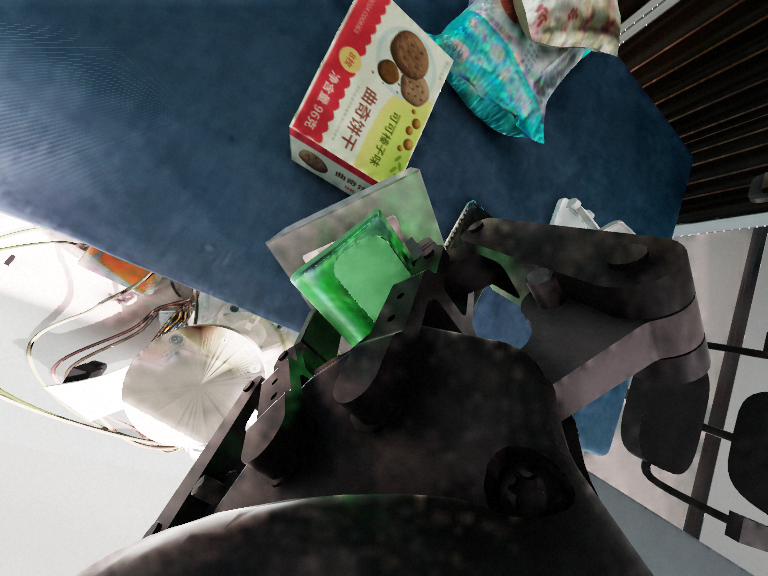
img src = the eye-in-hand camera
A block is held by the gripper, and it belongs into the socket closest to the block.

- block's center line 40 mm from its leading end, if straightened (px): x=368, y=320
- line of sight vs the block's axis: 20 degrees
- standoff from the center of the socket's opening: 0.0125 m
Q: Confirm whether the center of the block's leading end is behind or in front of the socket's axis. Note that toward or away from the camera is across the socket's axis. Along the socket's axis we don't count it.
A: in front
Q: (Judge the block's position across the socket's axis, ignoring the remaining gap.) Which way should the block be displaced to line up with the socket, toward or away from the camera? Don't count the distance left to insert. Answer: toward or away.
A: away
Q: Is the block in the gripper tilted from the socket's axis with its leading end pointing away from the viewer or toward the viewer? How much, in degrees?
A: away, 7 degrees
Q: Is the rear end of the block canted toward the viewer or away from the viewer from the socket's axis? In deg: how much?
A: toward, 7 degrees
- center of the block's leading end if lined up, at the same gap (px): x=370, y=291
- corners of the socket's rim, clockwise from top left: x=301, y=256, x=394, y=213, x=432, y=305, x=352, y=335
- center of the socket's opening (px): x=370, y=282
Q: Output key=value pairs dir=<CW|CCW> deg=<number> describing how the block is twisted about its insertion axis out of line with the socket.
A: dir=CCW deg=12
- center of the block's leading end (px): x=370, y=283
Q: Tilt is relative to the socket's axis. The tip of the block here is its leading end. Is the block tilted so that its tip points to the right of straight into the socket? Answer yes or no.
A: yes
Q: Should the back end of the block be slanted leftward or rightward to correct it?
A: It should be slanted rightward.
